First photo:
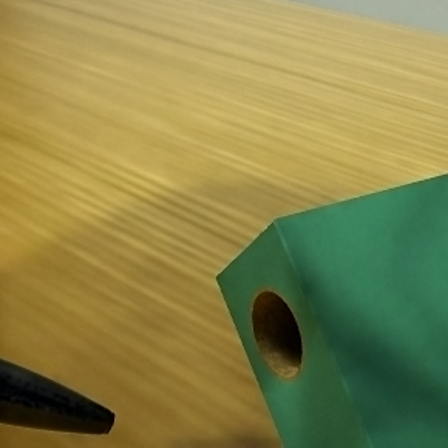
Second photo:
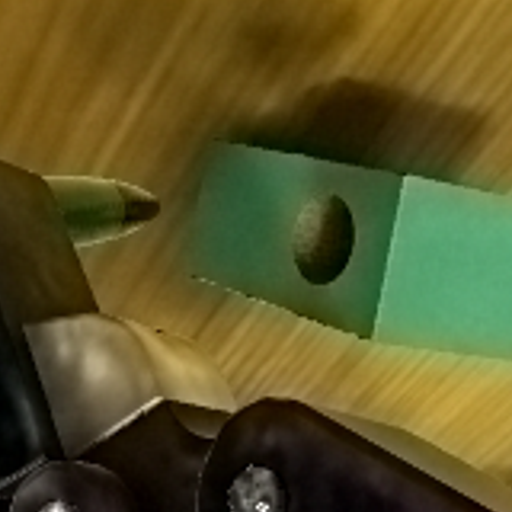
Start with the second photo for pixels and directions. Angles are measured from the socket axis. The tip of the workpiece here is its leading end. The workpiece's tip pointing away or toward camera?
away

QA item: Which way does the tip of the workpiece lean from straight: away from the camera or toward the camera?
The tip leans 36° away from the camera.

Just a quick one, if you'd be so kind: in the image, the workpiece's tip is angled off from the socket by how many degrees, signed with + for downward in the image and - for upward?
-5°

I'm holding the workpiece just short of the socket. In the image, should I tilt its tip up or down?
Down

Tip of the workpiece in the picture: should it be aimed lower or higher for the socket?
lower

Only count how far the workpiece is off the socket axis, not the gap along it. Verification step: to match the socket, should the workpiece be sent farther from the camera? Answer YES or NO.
NO

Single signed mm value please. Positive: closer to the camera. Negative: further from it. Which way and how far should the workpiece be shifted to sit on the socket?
5

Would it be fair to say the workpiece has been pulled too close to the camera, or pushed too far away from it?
pushed
